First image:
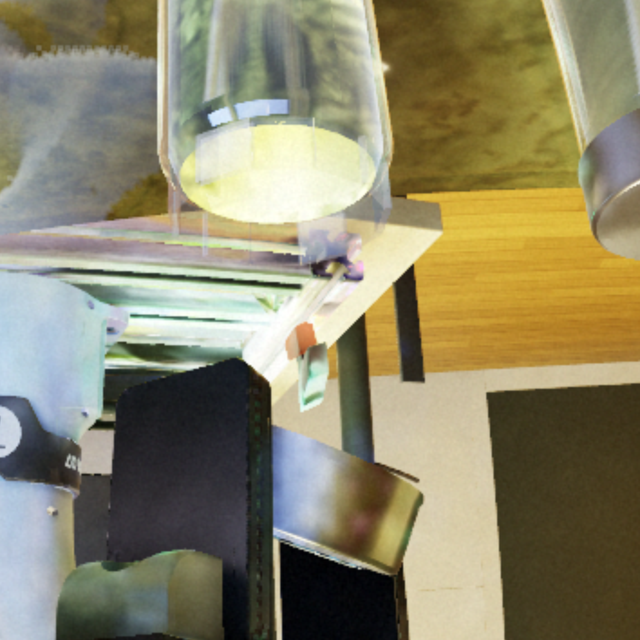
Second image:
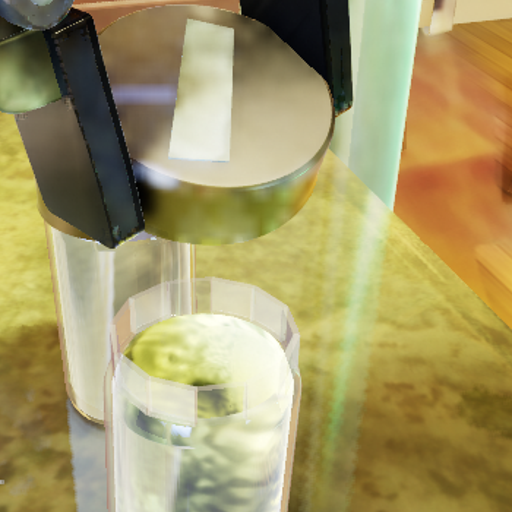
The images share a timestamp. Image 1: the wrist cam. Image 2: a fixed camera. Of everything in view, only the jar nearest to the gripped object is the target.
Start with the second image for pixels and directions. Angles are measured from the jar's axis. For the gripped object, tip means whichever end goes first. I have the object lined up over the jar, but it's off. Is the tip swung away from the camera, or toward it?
Away from the camera.
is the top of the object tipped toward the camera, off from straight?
yes
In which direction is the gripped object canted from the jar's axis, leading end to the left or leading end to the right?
Left
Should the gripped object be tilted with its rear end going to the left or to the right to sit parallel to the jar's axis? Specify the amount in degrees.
Left, 8.9°
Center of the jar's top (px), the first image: (279, 221)
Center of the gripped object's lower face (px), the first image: (288, 451)
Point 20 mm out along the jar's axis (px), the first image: (283, 327)
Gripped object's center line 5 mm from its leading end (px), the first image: (277, 481)
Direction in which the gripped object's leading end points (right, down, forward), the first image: [0.34, -0.93, 0.15]
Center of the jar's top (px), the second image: (204, 329)
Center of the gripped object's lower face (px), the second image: (195, 145)
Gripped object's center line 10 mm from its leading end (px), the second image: (204, 104)
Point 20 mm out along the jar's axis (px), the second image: (204, 246)
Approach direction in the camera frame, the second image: [-0.03, 0.81, 0.59]
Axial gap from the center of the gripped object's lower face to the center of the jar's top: 41.6 mm
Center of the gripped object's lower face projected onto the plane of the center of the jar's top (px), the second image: (195, 330)
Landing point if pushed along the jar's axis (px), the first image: (279, 216)
